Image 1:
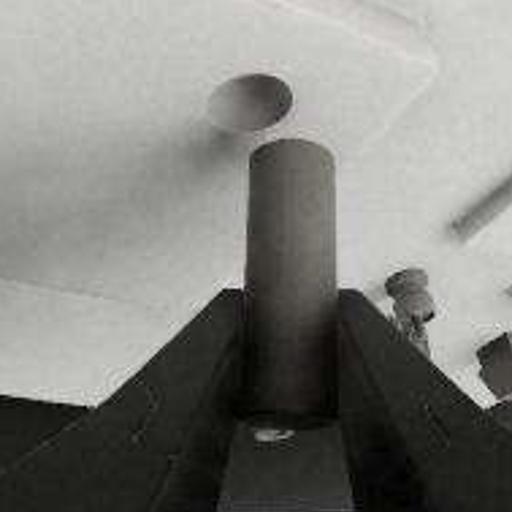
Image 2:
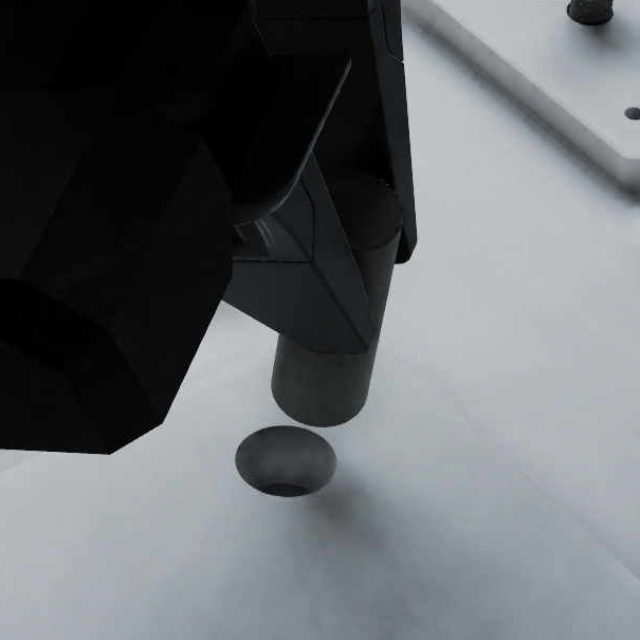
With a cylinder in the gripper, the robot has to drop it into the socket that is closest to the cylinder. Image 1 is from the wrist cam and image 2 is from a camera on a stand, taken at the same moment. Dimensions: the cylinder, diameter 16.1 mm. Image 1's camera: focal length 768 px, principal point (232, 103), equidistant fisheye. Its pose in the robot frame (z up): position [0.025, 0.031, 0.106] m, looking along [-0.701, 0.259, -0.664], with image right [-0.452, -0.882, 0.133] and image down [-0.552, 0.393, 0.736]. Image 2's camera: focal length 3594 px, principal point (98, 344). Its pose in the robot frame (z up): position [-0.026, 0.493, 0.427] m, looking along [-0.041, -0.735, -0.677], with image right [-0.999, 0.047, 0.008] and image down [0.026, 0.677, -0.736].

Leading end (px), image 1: (292, 159)
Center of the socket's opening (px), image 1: (249, 105)
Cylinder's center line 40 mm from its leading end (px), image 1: (289, 368)
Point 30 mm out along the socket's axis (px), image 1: (275, 235)
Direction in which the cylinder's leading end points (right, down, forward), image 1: [0.04, -0.82, 0.57]
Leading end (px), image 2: (319, 388)
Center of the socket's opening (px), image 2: (286, 460)
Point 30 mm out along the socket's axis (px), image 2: (294, 327)
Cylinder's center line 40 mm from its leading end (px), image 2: (345, 244)
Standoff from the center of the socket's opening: 12.2 mm
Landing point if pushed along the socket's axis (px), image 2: (315, 441)
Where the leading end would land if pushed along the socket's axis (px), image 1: (280, 111)
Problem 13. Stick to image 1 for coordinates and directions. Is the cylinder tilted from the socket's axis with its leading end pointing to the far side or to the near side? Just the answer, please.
Near side
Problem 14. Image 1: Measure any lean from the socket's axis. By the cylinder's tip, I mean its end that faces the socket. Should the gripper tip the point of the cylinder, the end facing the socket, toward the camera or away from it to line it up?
Away from it
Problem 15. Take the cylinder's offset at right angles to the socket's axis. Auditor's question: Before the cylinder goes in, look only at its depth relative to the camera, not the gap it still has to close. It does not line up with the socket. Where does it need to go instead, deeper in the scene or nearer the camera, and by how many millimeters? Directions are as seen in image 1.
Nearer the camera, 3.8 mm
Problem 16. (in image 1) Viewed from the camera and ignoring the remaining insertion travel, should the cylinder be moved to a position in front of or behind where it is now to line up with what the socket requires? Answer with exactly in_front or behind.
in_front
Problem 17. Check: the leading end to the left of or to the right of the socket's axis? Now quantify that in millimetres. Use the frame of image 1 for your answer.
Right, 5.7 mm
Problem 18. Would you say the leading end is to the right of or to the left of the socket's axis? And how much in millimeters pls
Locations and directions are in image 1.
Right, 5.7 mm
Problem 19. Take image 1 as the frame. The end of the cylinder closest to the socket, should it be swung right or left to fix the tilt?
It should be swung left.
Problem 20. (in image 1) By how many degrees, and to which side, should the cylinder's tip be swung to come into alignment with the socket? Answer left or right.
11 degrees, left
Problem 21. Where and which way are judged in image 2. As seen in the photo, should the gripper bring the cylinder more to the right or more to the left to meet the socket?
It should bring it more to the left.
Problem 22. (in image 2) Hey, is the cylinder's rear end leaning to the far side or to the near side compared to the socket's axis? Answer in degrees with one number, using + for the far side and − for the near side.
-12
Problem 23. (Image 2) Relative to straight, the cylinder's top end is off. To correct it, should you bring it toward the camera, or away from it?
away
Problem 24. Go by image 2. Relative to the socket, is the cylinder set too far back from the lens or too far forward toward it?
Too far back from the lens, 5.0 mm.
